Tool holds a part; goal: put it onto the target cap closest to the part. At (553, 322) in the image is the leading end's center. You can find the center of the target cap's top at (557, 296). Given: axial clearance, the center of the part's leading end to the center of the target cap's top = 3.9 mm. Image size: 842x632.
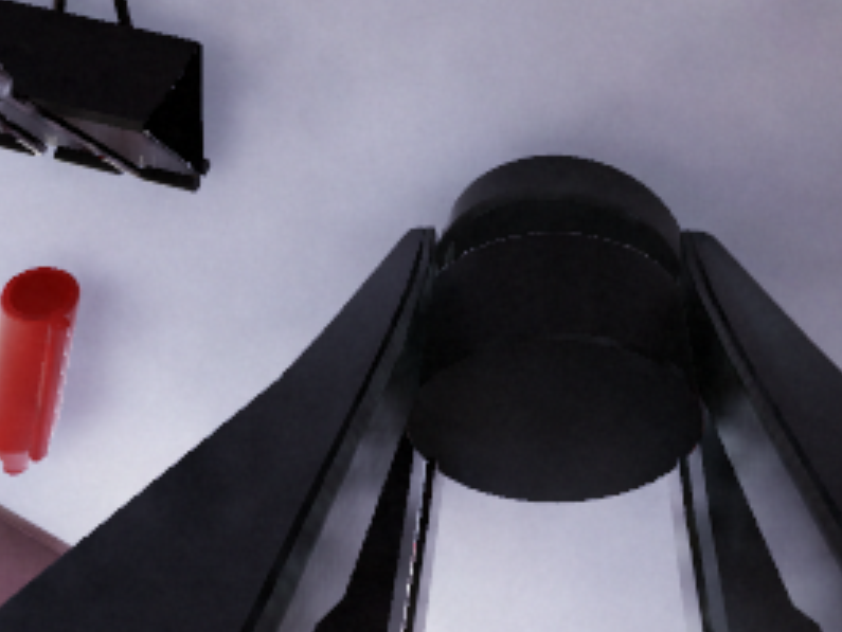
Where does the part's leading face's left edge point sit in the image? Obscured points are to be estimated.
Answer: (418, 314)

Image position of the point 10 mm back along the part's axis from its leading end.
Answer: (554, 402)

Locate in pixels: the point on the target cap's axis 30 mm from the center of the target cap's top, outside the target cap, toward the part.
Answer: (518, 542)

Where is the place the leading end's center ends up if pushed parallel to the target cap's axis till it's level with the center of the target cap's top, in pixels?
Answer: (557, 298)

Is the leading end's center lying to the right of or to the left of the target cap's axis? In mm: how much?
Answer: 0.1 mm right

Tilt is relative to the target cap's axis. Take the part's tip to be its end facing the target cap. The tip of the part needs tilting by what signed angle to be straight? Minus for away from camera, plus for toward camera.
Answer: -7.8°

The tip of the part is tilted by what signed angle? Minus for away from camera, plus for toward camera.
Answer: +7.8°

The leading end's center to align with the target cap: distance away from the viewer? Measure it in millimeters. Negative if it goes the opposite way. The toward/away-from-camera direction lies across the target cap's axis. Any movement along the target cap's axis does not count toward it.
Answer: -0.3
